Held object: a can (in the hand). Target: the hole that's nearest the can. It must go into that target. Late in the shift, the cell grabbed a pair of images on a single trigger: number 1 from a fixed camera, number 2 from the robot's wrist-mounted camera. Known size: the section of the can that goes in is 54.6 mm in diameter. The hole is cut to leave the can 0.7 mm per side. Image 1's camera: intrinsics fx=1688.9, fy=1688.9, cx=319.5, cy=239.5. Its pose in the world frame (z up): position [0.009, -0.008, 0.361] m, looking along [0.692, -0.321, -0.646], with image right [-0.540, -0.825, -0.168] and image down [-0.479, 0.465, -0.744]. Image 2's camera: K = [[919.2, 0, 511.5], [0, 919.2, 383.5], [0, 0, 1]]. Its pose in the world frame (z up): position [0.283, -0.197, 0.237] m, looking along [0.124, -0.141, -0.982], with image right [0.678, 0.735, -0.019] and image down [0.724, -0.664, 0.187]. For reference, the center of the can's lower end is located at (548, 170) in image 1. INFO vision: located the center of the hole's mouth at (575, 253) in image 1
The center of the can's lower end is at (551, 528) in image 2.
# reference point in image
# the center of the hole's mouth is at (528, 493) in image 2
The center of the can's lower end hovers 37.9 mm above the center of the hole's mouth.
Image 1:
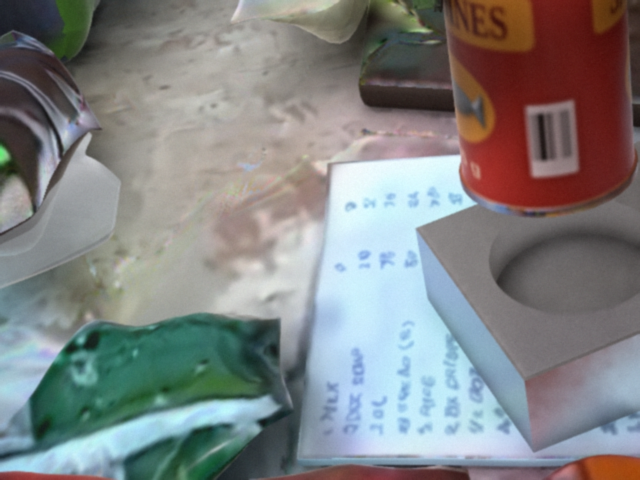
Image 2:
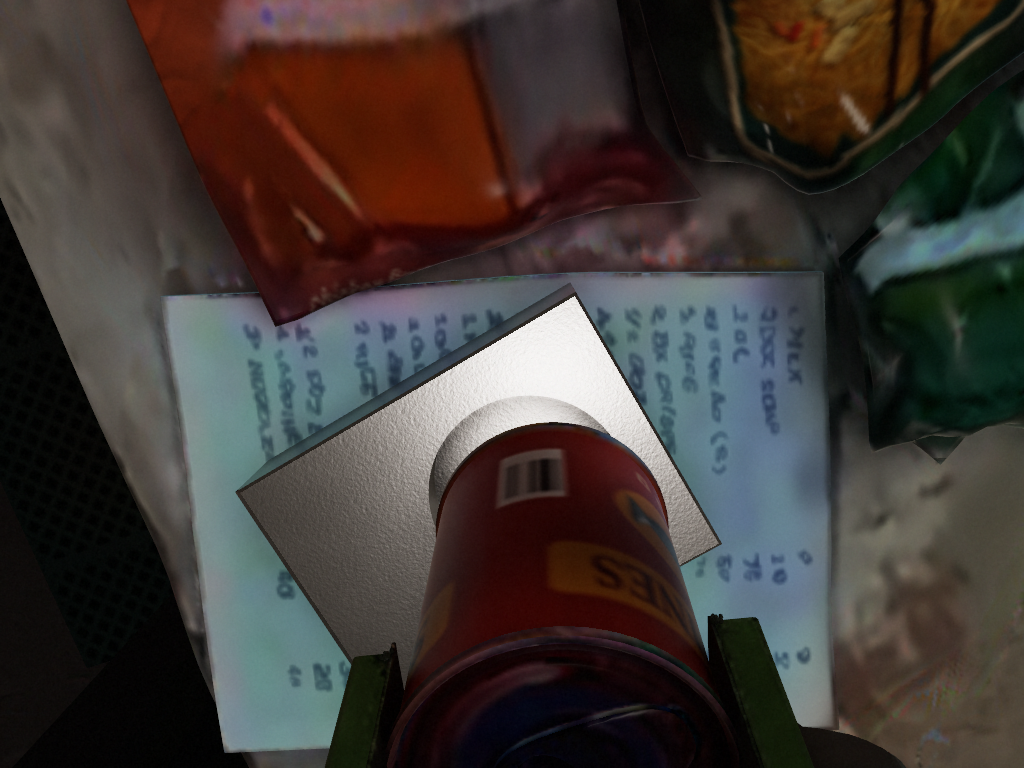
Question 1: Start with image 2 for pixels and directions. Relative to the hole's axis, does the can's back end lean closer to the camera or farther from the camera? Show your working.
If it were straight, the can would be seen about 20° from end-on
It's seen about 28° from end-on
Its back end leans 28 - 20 = 8° farther from the camera, so its leading end points closer to the camera
Answer: farther
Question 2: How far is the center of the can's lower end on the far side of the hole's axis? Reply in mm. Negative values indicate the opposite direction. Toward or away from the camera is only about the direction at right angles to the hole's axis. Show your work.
Image 2: leading end at (551, 528), hole at (528, 493)
Image 1: leading end at (548, 170), hole at (575, 253)
Let g be the gap along the axis, d the offset away from image 2's camera, and s the offset to the right in image 2
s ≈ 5.6 mm
In image 2 it looks 8.1 mm out along the axis: 0.3 g + 0.95 d - 0.03 s = 8.1
In image 1 it looks 26.2 mm out along the axis: 0.74 g + 0.67 d + 0.05 s = 26.2
Solving: g = 38.0 mm, d = -3.3 mm
Answer: -3.3
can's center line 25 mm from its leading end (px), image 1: (542, 99)
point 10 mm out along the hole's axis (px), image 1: (573, 230)
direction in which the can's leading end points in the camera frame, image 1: [0.14, 0.83, 0.54]
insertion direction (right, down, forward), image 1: [0.17, 0.74, 0.65]
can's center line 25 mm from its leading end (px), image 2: (554, 583)
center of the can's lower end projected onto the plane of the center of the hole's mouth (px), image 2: (548, 481)
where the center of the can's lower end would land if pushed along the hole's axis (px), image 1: (557, 261)
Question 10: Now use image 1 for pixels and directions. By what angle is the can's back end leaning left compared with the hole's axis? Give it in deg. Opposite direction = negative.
-1
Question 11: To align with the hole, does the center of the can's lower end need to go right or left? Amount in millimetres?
5.8 mm right
